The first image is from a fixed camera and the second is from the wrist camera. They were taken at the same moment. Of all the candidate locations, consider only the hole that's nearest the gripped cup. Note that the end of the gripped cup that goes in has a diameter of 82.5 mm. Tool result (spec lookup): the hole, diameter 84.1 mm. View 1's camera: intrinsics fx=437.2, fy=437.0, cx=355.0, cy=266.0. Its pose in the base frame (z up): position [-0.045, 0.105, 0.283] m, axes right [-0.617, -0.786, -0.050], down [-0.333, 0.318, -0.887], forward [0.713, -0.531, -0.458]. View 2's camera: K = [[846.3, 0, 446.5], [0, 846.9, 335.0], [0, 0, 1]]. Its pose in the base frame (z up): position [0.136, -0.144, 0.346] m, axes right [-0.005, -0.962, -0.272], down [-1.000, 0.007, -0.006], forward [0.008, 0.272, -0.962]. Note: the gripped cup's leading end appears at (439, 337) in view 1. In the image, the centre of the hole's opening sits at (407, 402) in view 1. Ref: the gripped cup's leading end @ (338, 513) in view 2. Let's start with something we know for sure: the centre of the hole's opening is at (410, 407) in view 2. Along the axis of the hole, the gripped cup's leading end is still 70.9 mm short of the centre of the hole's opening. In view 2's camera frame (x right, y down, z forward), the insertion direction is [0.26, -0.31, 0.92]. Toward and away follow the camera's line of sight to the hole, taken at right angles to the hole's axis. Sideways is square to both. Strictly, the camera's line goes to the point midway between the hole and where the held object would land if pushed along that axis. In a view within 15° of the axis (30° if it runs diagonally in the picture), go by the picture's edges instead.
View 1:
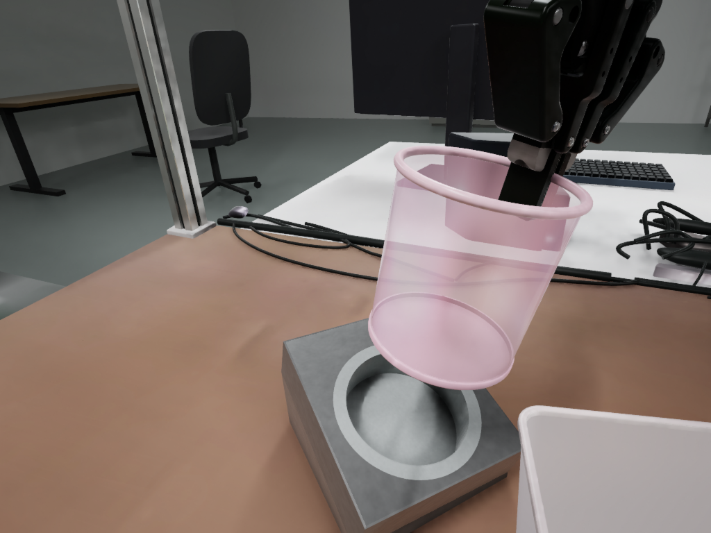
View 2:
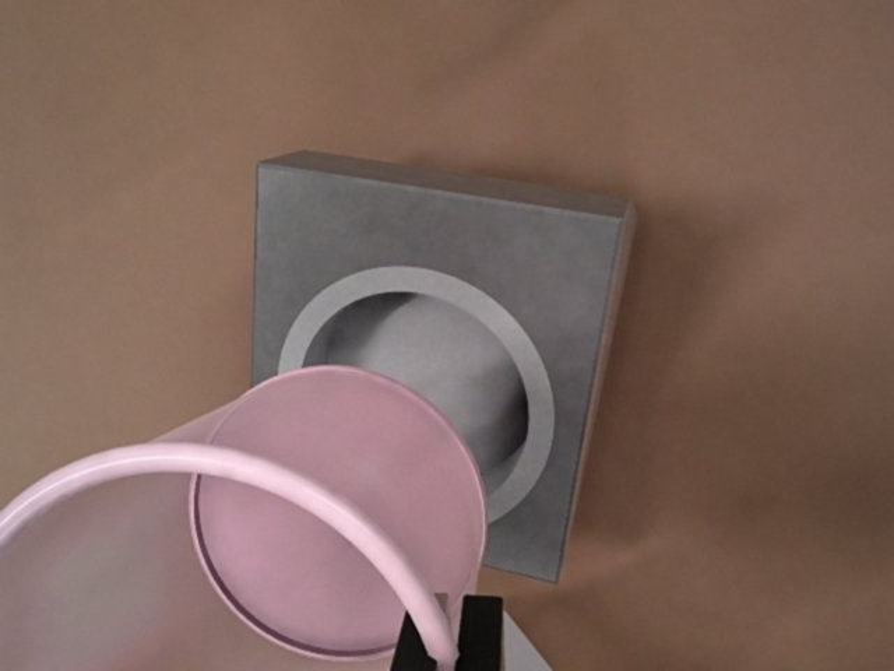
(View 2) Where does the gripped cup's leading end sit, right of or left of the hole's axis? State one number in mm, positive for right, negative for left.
1
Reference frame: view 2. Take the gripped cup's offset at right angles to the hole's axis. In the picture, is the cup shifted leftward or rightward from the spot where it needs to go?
It's shifted rightward.
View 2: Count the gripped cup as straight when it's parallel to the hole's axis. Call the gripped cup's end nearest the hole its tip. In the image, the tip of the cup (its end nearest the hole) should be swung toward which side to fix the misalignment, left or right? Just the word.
right
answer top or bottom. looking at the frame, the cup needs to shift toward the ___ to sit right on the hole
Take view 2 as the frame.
top
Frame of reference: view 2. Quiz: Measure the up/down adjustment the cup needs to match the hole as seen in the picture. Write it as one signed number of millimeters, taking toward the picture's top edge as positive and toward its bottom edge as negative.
+1 mm
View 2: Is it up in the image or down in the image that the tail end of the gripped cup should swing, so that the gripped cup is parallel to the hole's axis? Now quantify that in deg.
10° down
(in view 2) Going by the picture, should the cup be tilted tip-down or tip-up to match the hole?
tip-up
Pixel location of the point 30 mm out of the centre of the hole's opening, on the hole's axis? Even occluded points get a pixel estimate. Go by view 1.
(418, 377)
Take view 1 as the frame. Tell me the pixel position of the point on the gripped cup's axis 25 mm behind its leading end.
(450, 301)
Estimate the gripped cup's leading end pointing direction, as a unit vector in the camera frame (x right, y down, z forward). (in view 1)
[-0.16, 0.87, 0.48]
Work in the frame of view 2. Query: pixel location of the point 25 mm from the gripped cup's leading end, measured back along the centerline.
(312, 548)
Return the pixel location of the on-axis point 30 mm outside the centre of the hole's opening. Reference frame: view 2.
(382, 444)
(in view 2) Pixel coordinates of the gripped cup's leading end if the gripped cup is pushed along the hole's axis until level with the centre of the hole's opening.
(413, 411)
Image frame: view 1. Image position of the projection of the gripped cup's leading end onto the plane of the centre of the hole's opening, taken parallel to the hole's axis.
(410, 403)
